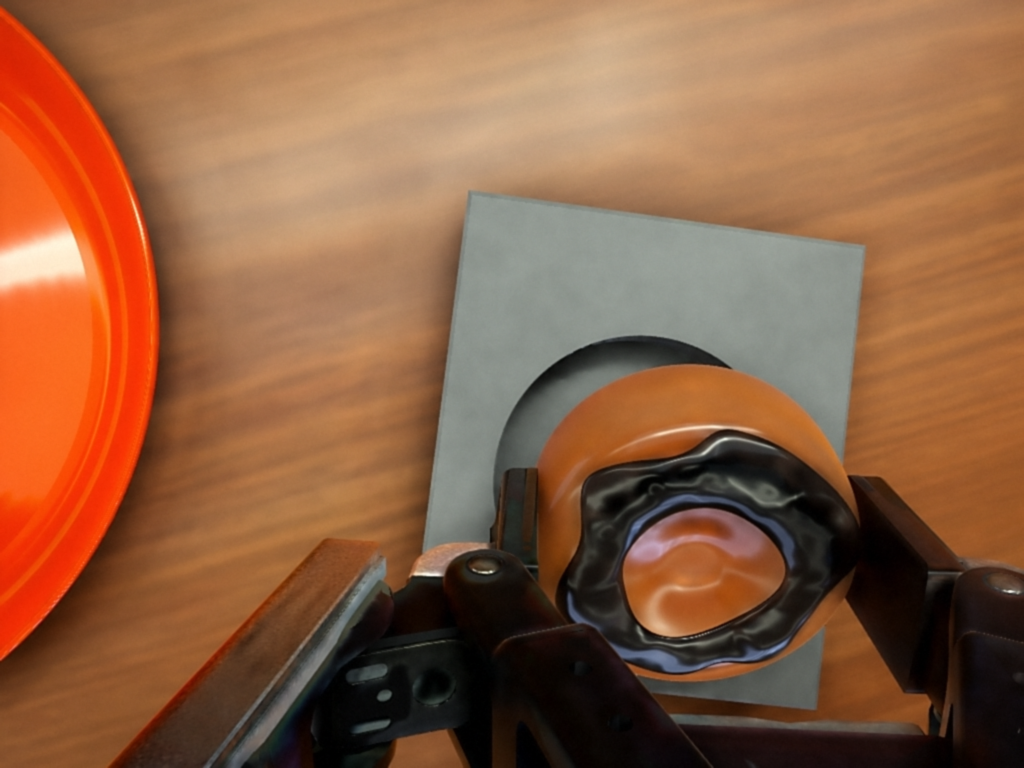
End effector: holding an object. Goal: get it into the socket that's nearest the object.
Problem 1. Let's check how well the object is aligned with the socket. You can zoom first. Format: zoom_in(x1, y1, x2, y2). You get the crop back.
zoom_in(420, 218, 970, 768)
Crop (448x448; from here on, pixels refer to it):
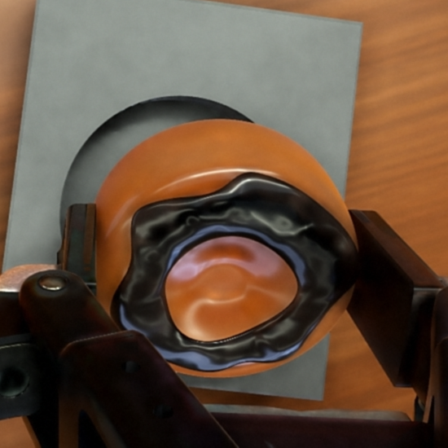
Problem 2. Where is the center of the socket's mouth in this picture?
(180, 216)
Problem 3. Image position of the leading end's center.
(210, 223)
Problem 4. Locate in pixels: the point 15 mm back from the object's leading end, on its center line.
(219, 259)
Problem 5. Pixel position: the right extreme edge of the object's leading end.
(329, 229)
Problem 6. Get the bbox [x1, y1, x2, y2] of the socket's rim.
[60, 96, 298, 338]
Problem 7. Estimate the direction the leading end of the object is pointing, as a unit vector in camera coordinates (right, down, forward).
[0.04, -0.44, 0.90]
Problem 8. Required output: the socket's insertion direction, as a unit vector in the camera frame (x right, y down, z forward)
[-0.07, 0.04, 1.00]
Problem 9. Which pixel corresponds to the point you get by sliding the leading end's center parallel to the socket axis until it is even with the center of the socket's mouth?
(195, 217)
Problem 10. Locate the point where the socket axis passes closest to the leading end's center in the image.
(194, 221)
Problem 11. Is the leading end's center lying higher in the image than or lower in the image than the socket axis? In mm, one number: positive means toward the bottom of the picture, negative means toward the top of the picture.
+0.4
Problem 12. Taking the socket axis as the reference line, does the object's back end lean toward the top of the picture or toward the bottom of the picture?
Down
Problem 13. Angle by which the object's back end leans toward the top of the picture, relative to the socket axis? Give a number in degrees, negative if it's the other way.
-28
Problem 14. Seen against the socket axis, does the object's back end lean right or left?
Left
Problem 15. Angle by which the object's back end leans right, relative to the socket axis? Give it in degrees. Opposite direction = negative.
-6
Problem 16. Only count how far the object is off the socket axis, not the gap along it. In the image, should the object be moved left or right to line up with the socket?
Left
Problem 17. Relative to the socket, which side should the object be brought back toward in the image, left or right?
Left
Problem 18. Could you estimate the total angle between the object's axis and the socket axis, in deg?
29
